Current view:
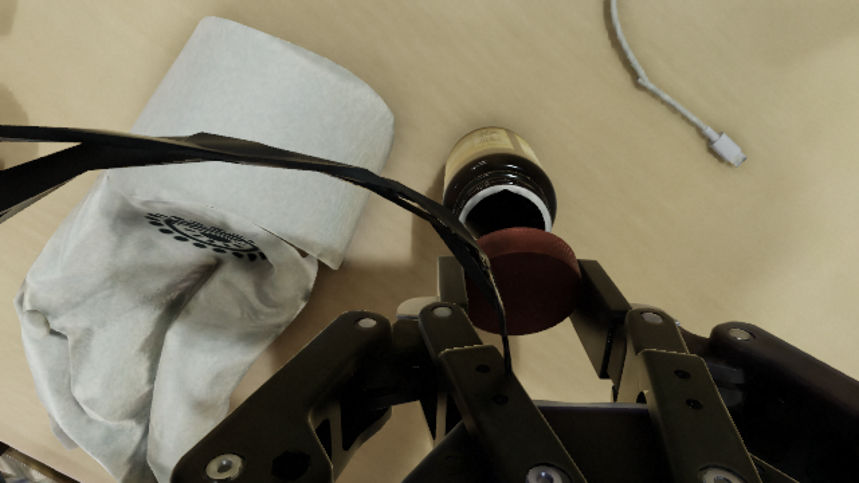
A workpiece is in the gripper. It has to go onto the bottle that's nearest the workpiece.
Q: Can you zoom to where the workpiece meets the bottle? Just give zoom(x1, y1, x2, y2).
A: zoom(350, 90, 620, 360)
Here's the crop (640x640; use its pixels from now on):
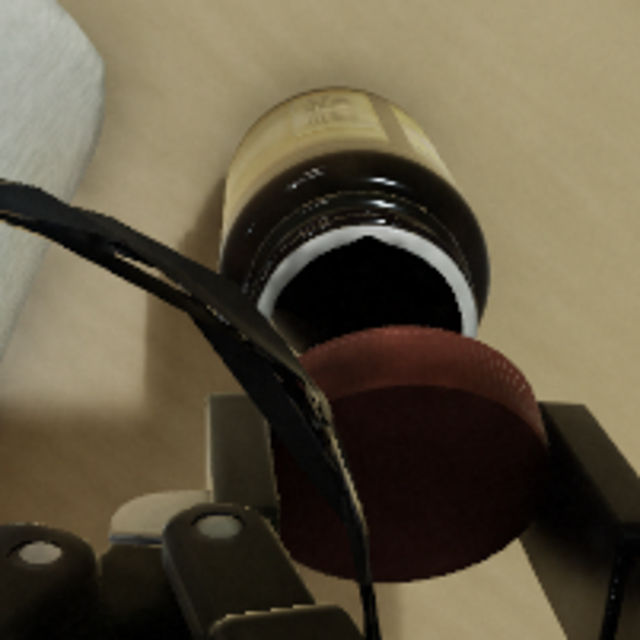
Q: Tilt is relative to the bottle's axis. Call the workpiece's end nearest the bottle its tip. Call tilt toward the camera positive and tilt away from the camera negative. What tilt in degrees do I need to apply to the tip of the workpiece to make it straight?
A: -19°
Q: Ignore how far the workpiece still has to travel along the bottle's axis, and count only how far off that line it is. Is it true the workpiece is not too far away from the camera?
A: No
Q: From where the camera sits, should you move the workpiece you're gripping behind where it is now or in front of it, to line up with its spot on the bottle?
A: In front
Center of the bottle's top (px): (364, 333)
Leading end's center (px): (390, 435)
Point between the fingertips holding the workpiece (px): (385, 458)
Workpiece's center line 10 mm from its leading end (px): (398, 488)
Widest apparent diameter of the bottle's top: 224 px
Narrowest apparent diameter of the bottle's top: 205 px
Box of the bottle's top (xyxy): [253, 228, 475, 433]
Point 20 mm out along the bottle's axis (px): (376, 385)
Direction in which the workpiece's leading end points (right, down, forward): [0.02, -0.67, 0.74]
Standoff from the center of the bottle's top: 23.0 mm
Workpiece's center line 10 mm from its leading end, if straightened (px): (398, 468)
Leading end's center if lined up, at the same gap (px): (378, 393)
